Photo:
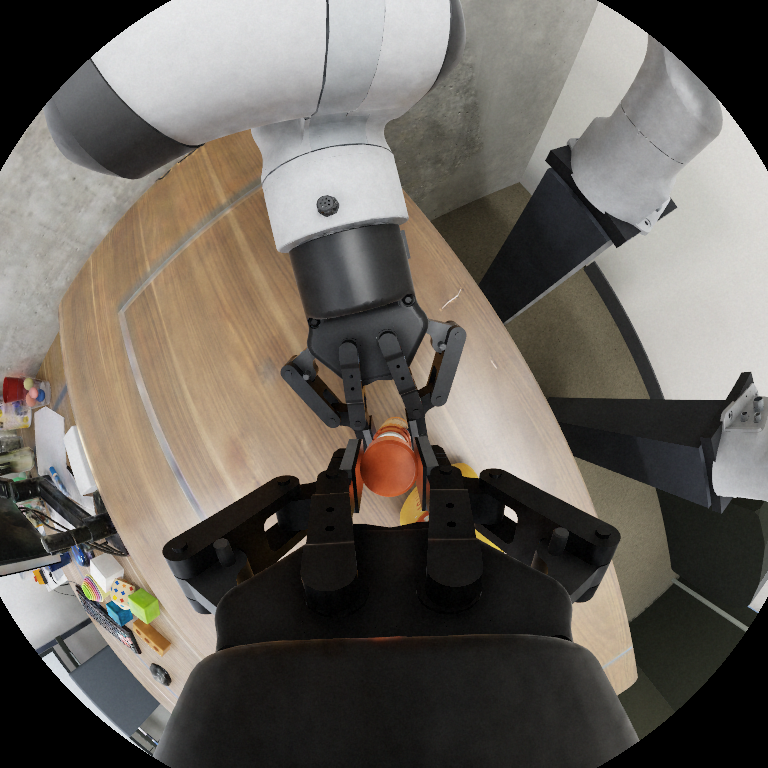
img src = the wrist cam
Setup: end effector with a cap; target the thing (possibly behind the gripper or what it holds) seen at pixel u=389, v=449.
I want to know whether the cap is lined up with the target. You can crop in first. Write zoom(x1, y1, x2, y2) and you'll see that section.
zoom(360, 400, 460, 500)
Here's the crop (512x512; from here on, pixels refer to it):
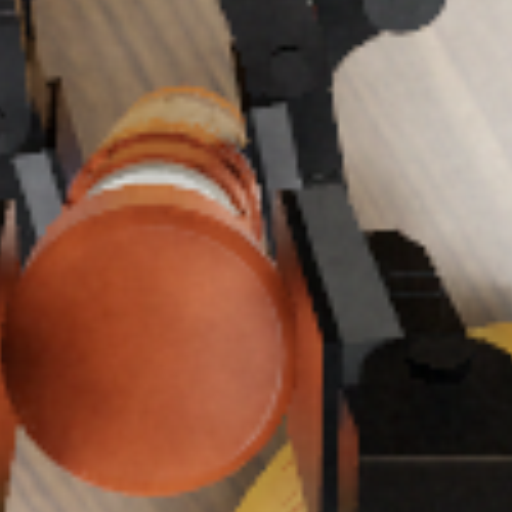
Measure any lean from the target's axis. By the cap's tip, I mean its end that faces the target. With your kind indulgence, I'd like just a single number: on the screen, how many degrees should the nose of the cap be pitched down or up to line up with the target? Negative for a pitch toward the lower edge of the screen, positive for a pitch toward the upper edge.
+3°
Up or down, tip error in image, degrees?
Down 3°
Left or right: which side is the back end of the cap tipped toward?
Right
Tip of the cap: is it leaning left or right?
Left.
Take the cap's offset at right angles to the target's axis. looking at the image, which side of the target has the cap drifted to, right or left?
right
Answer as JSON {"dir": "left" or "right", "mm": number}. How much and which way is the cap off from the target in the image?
{"dir": "right", "mm": 1.6}
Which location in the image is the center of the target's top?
[153, 252]
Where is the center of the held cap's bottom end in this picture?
[147, 311]
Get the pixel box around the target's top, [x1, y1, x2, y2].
[65, 164, 242, 339]
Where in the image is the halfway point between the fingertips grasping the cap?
[148, 308]
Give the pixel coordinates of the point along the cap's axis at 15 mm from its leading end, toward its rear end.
[149, 336]
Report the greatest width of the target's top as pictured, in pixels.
179
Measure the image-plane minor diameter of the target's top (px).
174
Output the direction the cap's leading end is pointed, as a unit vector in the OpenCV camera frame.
[0.01, 0.09, 1.00]
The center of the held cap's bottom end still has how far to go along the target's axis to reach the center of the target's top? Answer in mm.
Unclear from nearly end-on: probably 27 to 48 mm. A look from the side would settle it.
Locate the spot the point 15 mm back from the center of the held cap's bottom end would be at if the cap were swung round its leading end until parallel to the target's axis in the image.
[136, 345]
